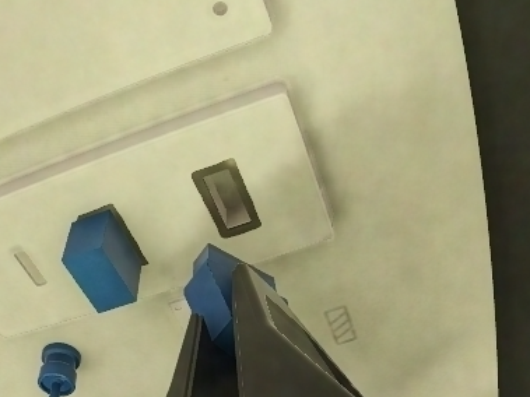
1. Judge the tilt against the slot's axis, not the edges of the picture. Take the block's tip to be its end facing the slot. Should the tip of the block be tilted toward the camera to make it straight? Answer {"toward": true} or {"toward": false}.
{"toward": true}
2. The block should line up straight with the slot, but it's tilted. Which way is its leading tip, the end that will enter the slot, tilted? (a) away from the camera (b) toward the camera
a
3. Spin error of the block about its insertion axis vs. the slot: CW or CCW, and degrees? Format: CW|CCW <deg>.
CCW 36
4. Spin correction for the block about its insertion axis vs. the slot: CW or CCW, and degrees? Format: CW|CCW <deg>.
CW 36
